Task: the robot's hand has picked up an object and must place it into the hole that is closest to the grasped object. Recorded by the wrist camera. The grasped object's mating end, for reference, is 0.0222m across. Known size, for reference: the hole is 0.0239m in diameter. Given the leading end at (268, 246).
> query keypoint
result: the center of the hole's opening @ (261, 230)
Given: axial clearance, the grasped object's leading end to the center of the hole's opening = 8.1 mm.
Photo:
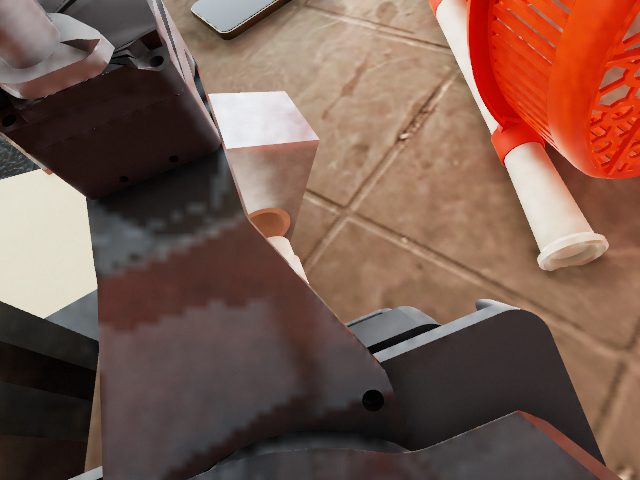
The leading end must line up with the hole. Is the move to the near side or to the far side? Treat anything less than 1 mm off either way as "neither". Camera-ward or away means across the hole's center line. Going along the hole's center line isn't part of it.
near side

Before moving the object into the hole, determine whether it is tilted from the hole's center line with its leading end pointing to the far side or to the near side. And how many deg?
near side, 7°

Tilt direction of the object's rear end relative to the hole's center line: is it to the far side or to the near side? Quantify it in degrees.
far side, 7°
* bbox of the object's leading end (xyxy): [248, 235, 288, 257]
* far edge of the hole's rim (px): (267, 243)
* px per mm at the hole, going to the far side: 1.3
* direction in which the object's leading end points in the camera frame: [-0.35, -0.84, 0.42]
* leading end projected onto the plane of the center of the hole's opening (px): (262, 234)
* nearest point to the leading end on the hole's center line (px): (267, 243)
